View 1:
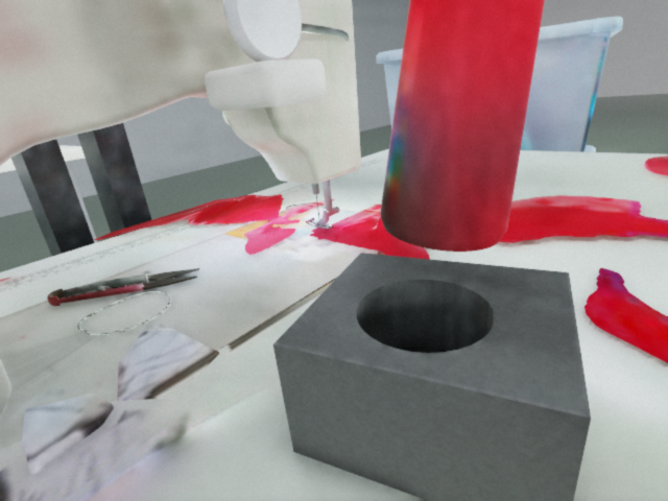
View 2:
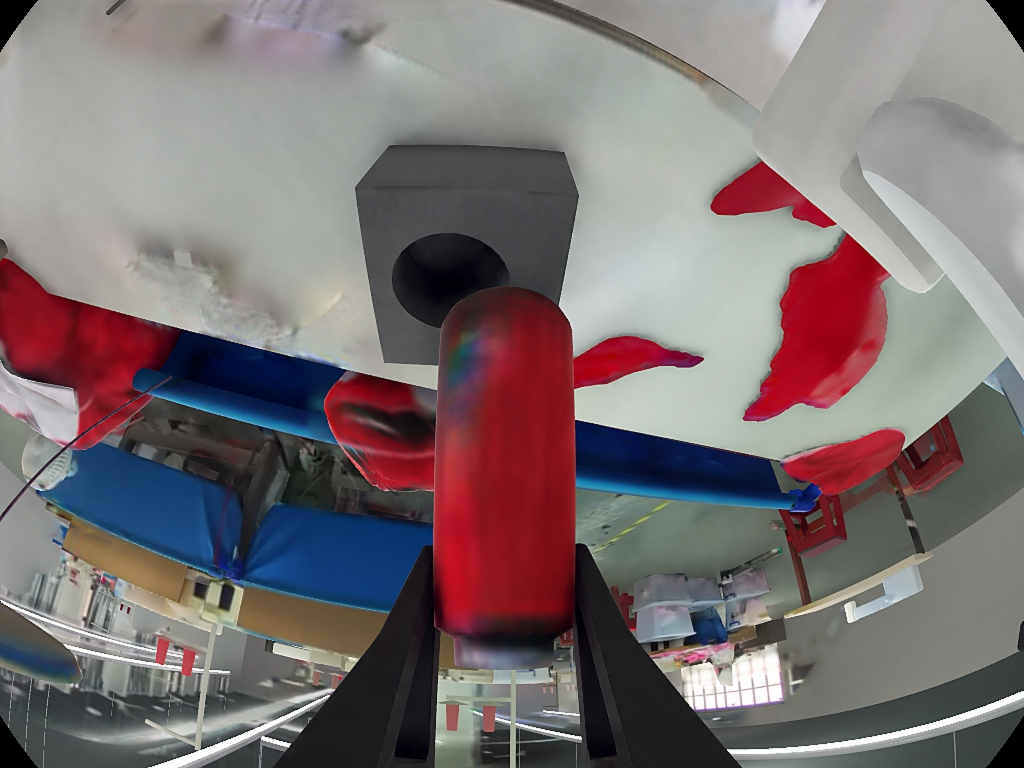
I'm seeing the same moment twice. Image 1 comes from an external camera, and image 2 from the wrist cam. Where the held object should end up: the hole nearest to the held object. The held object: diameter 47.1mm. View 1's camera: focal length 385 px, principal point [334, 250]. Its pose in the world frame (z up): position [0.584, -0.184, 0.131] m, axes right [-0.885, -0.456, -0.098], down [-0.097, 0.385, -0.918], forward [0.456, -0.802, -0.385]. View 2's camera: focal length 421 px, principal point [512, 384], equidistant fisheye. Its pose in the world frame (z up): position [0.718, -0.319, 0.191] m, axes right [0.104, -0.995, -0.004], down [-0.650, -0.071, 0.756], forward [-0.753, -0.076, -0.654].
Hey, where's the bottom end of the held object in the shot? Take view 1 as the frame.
[440, 227]

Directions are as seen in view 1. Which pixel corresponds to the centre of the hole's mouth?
[422, 310]

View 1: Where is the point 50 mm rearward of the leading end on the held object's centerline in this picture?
[461, 88]

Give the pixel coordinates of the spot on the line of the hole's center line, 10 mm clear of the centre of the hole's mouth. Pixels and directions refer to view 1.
[422, 286]

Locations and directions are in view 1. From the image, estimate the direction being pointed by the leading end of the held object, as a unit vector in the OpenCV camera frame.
[-0.02, 0.90, 0.43]

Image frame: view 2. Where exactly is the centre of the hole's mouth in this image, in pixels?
[450, 285]

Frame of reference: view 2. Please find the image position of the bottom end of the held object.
[506, 330]

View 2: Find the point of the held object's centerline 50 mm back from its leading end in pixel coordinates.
[505, 458]

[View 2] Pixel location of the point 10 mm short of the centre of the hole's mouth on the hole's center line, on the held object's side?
[447, 300]

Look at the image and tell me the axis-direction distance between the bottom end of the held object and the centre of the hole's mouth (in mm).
24.2 mm

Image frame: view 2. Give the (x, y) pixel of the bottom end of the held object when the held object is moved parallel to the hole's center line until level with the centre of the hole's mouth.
[507, 291]

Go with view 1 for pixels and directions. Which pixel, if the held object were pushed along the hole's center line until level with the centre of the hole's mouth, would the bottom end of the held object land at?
[439, 282]

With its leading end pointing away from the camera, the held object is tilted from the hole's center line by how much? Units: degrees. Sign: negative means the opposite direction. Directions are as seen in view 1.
+1

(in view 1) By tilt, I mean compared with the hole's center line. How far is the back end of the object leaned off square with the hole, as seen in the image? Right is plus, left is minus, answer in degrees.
7°

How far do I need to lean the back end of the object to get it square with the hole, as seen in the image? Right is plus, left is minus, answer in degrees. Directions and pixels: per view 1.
-7°

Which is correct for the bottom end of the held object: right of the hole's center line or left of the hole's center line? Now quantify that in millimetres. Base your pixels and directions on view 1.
Right, 6.5 mm

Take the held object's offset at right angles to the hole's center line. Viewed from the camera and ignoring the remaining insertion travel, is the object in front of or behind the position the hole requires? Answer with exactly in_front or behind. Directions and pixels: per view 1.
behind
